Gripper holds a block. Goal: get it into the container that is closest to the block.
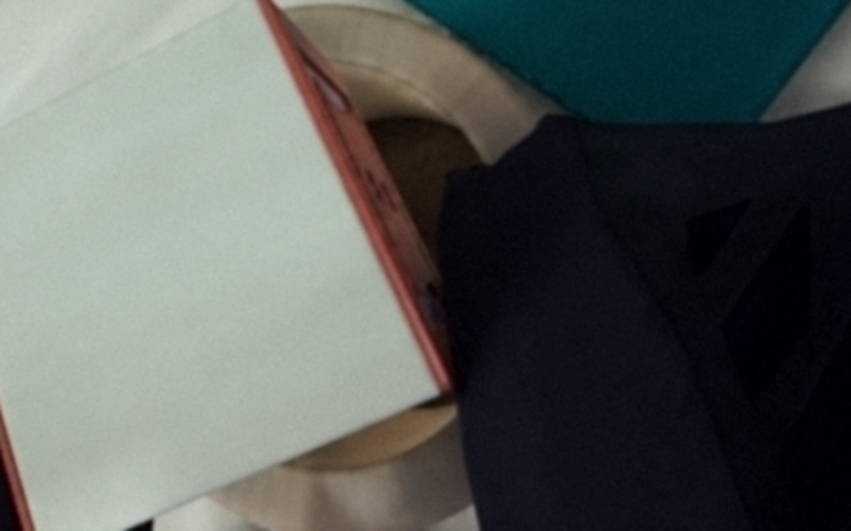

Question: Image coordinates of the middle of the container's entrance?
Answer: (306, 252)
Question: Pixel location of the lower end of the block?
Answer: (262, 272)
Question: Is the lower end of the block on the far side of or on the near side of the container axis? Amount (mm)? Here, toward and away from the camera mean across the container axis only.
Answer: Near side, 1 mm
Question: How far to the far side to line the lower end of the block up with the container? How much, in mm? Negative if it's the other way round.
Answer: 1
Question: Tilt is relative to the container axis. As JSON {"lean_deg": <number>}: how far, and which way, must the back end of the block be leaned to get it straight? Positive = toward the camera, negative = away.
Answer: {"lean_deg": -5}
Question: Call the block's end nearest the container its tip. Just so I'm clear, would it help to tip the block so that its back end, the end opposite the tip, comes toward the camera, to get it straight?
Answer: No
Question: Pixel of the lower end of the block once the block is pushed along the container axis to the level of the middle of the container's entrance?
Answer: (314, 271)
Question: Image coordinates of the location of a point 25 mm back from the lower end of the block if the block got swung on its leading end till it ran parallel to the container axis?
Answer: (143, 274)
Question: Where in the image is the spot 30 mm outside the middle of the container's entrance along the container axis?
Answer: (197, 248)
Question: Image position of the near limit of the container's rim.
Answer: (513, 254)
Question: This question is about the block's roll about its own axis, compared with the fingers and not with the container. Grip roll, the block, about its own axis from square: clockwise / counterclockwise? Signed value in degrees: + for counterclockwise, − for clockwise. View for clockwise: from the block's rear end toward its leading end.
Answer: 0
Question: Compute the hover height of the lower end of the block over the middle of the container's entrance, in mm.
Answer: 17 mm
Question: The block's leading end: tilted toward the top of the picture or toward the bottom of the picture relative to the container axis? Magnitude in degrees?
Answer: Down, 1 degree
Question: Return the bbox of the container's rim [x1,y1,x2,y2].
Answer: [132, 58, 513, 467]
